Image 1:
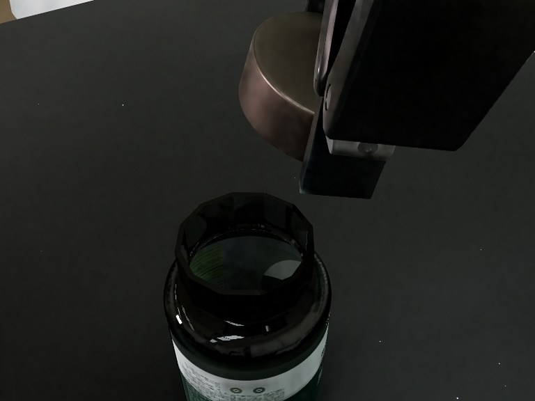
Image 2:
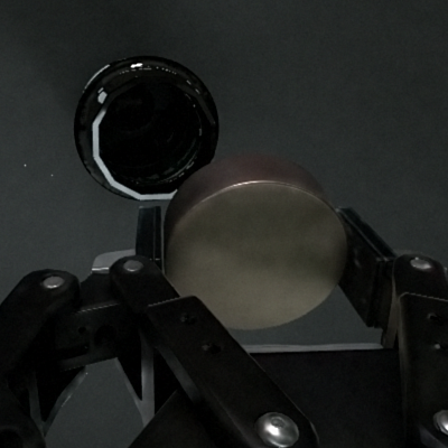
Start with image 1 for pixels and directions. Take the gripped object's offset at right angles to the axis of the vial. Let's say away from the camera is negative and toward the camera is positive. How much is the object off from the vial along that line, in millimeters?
-25.8 mm
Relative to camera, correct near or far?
Near
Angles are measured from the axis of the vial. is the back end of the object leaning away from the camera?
no
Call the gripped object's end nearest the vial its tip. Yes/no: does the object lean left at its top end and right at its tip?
no
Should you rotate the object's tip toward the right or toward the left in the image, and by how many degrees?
Toward the right, 16°
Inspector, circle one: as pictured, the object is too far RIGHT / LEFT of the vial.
Right
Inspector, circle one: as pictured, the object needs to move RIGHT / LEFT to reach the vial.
Left
